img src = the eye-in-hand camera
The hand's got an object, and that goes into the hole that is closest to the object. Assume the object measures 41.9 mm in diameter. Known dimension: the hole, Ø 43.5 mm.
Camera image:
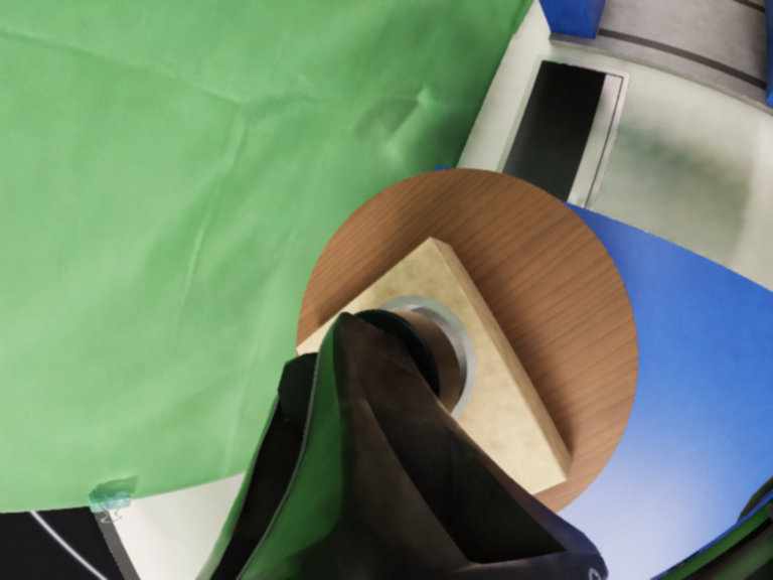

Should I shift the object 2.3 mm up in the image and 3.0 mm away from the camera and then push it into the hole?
Yes. It's already straight, so go ahead.
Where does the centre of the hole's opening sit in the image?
(409, 366)
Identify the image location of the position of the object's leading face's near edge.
(460, 362)
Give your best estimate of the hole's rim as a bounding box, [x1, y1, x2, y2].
[361, 305, 467, 426]
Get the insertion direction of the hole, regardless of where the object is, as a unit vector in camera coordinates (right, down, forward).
[0.56, 0.07, 0.82]
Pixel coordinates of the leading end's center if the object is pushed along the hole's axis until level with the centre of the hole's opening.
(418, 371)
